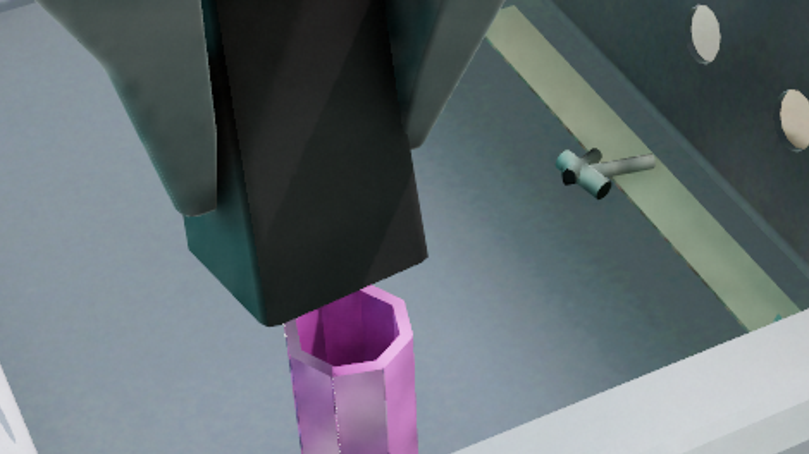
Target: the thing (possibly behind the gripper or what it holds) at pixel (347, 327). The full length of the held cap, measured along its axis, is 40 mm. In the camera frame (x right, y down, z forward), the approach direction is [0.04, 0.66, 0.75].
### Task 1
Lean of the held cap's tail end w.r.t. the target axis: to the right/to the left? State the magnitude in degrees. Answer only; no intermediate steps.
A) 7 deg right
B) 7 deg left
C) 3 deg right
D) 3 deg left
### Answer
D
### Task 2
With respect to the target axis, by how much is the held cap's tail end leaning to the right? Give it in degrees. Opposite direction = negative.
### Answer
-3
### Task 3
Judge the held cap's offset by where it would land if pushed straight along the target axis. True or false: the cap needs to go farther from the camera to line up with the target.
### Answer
True
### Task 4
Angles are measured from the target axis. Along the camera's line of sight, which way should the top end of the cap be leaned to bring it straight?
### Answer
Toward the camera
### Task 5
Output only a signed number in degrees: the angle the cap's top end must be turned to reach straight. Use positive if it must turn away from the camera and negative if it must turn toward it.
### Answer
-9
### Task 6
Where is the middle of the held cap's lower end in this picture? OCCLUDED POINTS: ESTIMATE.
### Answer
[305, 250]
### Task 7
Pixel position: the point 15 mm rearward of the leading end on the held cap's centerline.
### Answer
[285, 125]
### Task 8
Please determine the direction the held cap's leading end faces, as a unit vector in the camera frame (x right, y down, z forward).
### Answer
[0.10, 0.77, 0.63]
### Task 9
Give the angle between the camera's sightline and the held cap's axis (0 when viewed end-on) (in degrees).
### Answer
56 deg
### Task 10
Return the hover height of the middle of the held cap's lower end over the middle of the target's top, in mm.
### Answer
15.5 mm
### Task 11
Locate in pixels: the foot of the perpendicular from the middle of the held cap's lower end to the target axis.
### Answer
[338, 227]
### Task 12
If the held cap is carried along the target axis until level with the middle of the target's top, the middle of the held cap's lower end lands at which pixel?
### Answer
[316, 349]
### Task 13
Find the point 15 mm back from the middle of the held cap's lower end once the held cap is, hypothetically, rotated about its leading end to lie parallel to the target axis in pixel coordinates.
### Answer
[292, 139]
